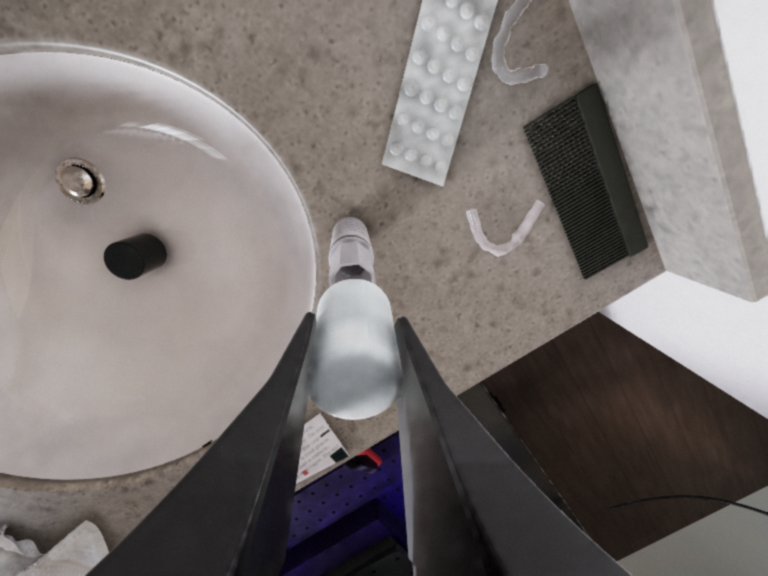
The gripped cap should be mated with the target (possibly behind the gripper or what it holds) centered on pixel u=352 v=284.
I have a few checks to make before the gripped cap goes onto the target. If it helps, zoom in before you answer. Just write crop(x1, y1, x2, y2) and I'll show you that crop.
crop(260, 250, 450, 440)
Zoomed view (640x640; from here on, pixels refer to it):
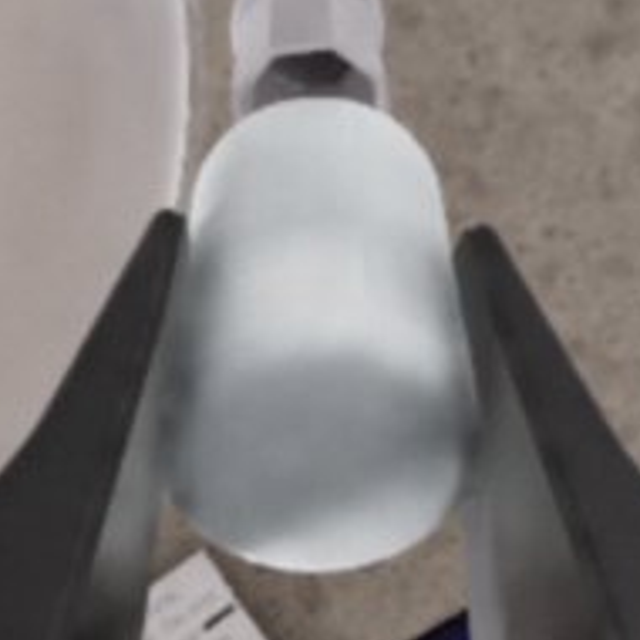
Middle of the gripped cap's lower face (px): (317, 199)
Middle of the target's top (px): (312, 117)
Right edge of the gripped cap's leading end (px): (436, 194)
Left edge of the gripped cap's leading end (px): (197, 204)
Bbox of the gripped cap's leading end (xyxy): [197, 92, 435, 297]
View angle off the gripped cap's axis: 31 degrees
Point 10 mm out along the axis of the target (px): (313, 141)
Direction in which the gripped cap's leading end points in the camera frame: [-0.08, -0.46, 0.89]
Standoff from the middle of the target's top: 32.2 mm
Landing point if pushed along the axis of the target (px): (313, 111)
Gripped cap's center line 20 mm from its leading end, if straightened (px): (321, 274)
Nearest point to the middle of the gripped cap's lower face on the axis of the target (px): (316, 205)
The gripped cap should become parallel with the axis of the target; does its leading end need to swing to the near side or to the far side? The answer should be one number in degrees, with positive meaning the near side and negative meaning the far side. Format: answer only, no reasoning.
-7
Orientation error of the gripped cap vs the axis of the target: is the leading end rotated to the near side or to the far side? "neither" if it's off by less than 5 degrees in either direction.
Near side
